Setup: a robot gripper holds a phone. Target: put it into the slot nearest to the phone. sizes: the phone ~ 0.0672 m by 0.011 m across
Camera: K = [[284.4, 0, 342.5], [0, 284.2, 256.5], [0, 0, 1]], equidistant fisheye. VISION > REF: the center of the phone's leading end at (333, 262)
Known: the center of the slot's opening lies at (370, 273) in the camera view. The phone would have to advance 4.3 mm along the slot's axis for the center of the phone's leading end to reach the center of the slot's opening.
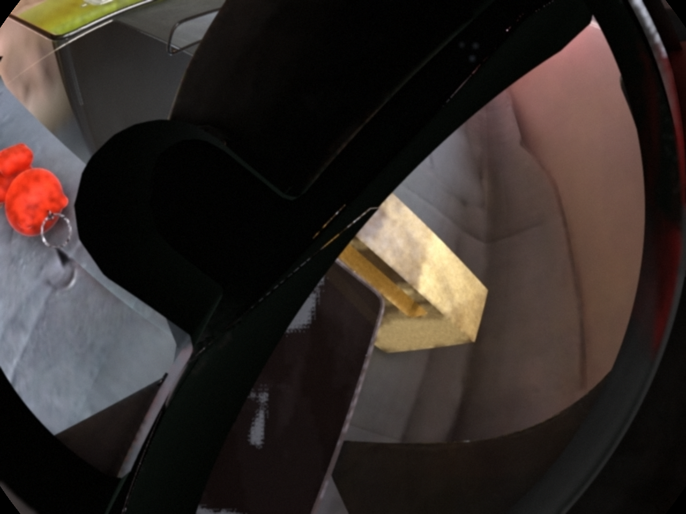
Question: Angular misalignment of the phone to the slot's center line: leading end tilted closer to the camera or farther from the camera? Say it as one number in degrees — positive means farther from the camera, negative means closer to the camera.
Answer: 6.3
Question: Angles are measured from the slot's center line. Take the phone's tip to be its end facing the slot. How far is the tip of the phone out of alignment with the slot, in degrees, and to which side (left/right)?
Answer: 8.8 degrees, left
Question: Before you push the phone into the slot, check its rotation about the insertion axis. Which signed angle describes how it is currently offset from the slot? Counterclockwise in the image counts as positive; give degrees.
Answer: -6.3°
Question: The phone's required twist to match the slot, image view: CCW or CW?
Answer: CCW
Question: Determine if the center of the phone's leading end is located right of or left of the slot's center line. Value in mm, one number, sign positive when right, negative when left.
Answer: -18
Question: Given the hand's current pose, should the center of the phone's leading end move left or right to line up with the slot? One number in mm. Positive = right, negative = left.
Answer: 18
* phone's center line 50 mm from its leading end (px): (292, 355)
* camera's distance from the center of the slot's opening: 13.7 cm
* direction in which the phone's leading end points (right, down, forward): [0.31, -0.71, 0.63]
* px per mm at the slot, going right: 2.1
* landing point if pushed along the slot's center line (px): (338, 256)
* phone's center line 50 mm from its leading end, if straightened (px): (274, 348)
